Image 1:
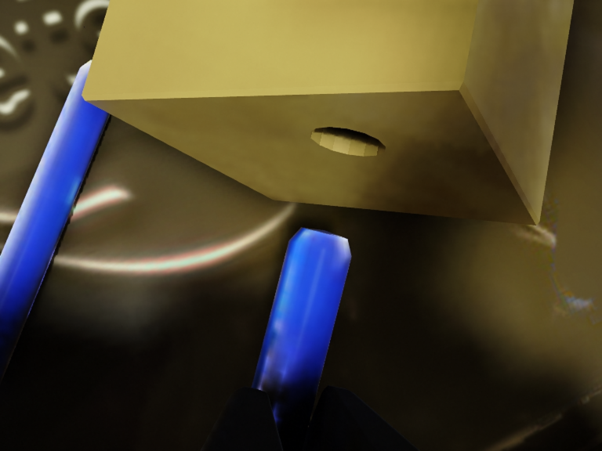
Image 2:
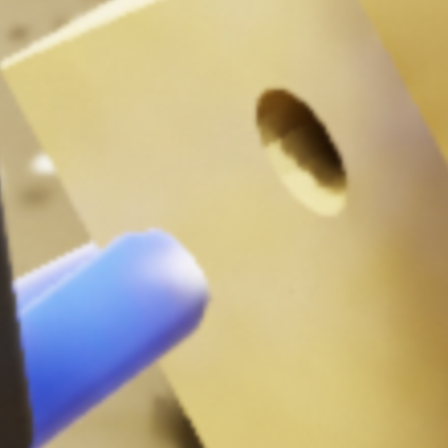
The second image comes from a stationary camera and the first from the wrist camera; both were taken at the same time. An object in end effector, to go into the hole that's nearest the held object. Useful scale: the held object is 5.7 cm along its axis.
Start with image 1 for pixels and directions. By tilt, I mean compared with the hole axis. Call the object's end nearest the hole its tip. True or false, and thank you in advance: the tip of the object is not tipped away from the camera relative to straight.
True
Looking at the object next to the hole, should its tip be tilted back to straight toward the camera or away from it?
Its tip should be tilted back away from the camera.
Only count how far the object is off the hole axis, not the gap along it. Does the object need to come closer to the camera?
Yes.
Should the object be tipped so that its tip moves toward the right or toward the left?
Its tip should move toward the left.
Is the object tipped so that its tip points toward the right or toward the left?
Its tip points toward the right.
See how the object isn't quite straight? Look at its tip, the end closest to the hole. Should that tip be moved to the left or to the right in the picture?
Left
